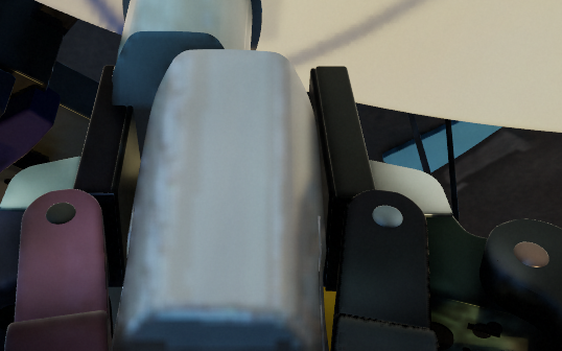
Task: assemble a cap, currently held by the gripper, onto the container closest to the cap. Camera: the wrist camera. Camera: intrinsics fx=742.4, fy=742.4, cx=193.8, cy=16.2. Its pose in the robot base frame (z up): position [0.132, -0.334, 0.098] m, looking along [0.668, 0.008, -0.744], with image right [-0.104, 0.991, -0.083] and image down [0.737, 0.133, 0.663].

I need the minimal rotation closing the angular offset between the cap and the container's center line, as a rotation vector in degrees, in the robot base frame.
[0, 2, 0]

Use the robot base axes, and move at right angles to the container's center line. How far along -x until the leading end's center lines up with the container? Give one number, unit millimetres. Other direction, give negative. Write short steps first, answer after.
Move right ≈ -9.8 mm, along [-0.05, 1.00, 0.00]
Move to the far side ≈ 0.9 mm, along [1.00, 0.05, 0.00]
x: -9.8 × -0.05 + 0.9 × 1.0 = 1.4 mm
Final answer: -1.4

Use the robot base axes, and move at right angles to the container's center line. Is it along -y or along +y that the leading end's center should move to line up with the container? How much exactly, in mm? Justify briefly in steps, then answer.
Move right ≈ -9.8 mm, along [-0.05, 1.00, 0.00]
Move to the far side ≈ 0.9 mm, along [1.00, 0.05, 0.00]
y: -9.8 × 1.0 + 0.9 × 0.05 = -9.8 mm
Final answer: 9.8 mm -y

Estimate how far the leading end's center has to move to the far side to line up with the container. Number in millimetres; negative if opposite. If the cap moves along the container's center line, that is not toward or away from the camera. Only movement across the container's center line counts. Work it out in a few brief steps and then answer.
Leading end at [232, 146], container at [179, 111]
Gap along the axis ≈ 7.5 mm
Pushed straight on, it lands at [234, 113]
Its miss has a component of 3.4 px to the near side
Scale that way ≈ 3.63 px/mm
Offset = 3.4 / 3.63 = 0.9 mm
Final answer: 0.9

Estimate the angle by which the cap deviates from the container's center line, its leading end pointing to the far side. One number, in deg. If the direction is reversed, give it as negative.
2

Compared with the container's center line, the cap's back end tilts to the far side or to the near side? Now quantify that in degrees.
2° to the near side

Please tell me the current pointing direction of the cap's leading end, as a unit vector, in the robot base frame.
[0.03, 0.00, -1.00]

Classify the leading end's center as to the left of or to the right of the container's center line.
right

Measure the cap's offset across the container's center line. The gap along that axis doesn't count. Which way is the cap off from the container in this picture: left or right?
right
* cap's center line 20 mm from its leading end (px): [226, 247]
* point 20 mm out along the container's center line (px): [167, 205]
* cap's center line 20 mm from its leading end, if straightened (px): [226, 249]
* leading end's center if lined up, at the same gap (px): [175, 144]
